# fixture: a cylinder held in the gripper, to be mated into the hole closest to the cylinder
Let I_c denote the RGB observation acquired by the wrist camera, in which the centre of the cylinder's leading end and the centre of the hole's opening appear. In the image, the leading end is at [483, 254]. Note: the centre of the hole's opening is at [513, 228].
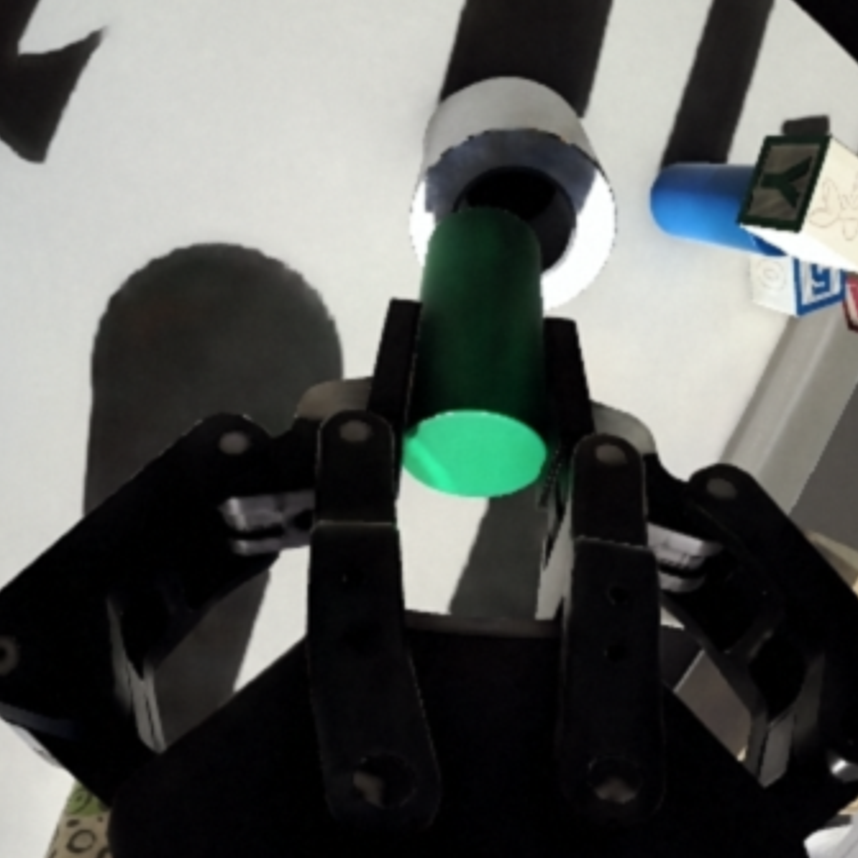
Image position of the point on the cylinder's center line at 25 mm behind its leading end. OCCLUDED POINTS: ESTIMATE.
[479, 323]
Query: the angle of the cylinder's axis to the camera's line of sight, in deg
38
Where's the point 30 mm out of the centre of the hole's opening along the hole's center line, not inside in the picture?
[518, 286]
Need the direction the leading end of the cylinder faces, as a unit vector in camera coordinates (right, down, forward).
[0.03, -0.70, 0.71]
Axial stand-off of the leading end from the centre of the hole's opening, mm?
5.7 mm
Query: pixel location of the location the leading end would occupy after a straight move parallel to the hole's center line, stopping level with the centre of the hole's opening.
[483, 244]
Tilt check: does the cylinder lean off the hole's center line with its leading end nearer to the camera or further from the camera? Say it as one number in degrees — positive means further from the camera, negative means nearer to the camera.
-11
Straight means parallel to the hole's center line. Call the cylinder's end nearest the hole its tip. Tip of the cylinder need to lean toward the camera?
No
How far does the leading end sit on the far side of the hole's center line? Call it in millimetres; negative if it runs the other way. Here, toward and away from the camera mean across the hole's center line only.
4.3
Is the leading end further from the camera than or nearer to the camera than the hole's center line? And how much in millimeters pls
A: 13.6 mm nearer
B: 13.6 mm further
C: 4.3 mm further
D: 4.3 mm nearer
C
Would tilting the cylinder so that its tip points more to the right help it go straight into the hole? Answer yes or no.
no
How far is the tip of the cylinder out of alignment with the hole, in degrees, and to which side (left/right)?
3 degrees, right
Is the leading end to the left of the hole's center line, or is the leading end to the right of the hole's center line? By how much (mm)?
7.9 mm left
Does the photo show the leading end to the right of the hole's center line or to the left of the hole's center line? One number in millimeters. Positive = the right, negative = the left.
-7.9
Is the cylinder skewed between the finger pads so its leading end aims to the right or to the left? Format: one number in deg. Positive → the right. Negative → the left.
1
